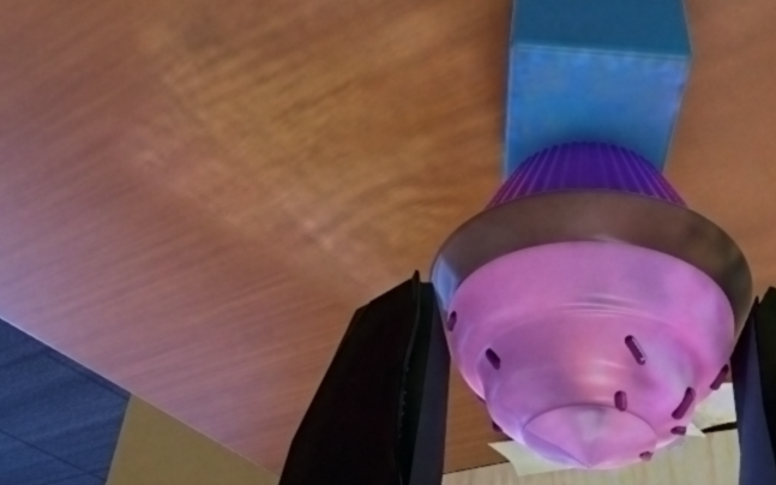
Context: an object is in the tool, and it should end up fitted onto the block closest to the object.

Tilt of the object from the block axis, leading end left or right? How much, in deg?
0°
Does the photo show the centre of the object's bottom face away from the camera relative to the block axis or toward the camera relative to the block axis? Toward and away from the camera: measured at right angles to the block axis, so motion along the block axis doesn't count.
Away
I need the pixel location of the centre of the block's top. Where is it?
[583, 171]
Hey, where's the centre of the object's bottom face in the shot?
[585, 191]
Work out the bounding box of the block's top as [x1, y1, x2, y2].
[499, 42, 695, 269]
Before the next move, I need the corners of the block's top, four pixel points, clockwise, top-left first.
[508, 42], [695, 55], [640, 269], [499, 258]
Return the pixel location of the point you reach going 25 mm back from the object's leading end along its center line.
[587, 303]
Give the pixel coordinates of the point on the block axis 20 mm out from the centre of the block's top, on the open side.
[583, 257]
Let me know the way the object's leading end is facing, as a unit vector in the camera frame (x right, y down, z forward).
[0.08, -0.67, 0.74]
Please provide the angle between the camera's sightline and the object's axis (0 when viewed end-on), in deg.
48°
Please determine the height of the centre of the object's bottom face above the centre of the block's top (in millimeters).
1.9 mm
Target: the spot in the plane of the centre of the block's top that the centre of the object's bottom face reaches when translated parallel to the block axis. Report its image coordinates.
[585, 184]
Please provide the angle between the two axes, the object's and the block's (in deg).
1°
